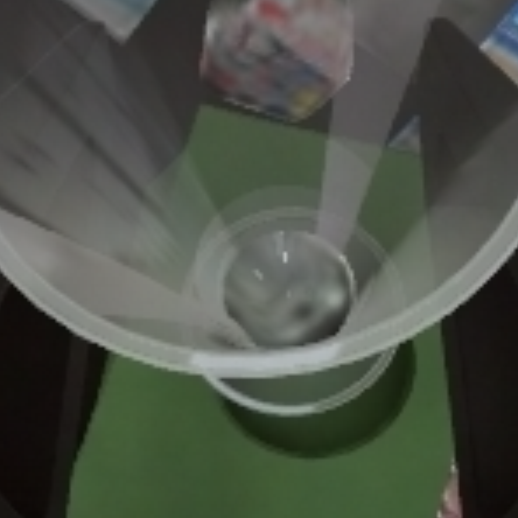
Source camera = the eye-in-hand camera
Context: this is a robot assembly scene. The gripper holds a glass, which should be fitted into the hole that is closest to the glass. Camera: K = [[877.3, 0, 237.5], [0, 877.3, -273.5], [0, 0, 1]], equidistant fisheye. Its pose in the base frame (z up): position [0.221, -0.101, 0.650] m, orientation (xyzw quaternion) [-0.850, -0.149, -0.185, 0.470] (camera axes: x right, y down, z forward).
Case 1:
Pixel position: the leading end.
[291, 310]

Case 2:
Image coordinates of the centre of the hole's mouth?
[313, 365]

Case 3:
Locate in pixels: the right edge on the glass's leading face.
[404, 303]

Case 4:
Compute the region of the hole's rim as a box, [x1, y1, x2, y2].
[210, 271, 415, 459]

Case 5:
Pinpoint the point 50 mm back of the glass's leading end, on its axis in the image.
[284, 269]

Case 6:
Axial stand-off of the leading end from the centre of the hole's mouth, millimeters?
Hard to tell when looking along the axis: roughly 21 to 45 mm. A side view would settle it.

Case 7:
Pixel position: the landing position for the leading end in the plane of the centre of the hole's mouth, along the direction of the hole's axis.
[292, 318]

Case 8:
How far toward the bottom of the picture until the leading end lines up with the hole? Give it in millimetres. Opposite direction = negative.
+12.4

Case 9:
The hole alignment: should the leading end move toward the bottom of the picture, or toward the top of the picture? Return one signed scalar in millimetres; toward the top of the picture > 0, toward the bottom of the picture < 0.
-12.4

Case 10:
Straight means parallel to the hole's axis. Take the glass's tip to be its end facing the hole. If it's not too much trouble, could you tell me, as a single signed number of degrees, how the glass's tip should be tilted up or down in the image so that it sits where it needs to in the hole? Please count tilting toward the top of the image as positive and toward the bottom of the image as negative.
+4°

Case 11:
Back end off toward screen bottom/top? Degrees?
Toward screen top, 4°

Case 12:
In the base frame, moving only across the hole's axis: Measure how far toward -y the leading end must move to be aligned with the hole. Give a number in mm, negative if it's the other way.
+11.6

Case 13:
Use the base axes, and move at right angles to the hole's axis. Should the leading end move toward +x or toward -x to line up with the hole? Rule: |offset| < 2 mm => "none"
+x

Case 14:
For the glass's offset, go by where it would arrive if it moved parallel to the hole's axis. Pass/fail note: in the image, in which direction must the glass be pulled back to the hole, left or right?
Right

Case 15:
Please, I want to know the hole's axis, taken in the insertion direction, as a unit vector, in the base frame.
[0.47, 0.30, -0.83]

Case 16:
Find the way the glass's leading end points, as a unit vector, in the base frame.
[0.50, 0.23, -0.84]

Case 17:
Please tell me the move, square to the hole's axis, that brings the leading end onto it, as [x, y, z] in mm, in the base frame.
[6.7, -11.6, -0.4]

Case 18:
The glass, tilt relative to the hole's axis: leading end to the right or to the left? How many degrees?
right, 1°
